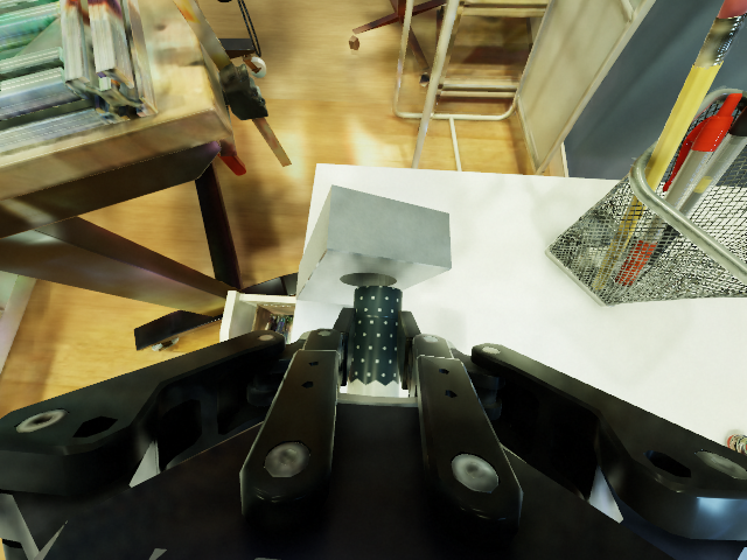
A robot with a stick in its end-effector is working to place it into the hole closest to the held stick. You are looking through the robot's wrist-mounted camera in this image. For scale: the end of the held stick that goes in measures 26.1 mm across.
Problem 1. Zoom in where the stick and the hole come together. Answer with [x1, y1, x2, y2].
[290, 210, 490, 410]
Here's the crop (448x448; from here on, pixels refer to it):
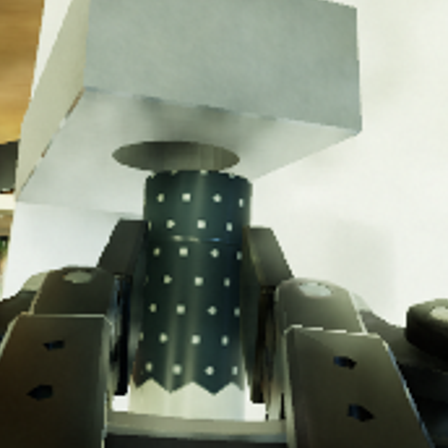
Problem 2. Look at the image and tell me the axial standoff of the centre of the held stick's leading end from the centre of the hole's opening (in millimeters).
6.0 mm
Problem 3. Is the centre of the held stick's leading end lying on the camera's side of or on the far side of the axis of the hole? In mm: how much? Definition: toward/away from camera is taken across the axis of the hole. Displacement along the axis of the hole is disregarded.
Unclear from this view: probably between 10.0 mm to the camera's side and 1.0 mm to the far side. A closer look or another angle would help.
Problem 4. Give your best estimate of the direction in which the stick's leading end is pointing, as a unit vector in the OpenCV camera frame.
[0.04, -0.97, 0.24]
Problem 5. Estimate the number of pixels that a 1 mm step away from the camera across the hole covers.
1.0
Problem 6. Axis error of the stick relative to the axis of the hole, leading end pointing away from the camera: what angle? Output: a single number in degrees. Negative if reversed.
-1
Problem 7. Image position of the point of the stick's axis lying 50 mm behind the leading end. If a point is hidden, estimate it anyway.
[189, 403]
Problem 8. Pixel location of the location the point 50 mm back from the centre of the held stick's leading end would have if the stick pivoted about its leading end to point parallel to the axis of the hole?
[193, 404]
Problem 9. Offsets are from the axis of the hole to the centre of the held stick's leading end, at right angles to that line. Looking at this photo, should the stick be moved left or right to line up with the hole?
It should be moved left.
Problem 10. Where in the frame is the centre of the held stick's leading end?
[198, 181]
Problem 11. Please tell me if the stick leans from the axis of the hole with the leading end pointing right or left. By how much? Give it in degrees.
Right, 1 deg
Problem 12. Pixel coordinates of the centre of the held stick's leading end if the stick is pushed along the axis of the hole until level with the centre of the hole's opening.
[199, 156]
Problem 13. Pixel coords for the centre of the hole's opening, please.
[175, 159]
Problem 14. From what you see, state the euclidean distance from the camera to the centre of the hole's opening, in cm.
15.0 cm
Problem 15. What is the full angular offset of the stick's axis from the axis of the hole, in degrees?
1 deg
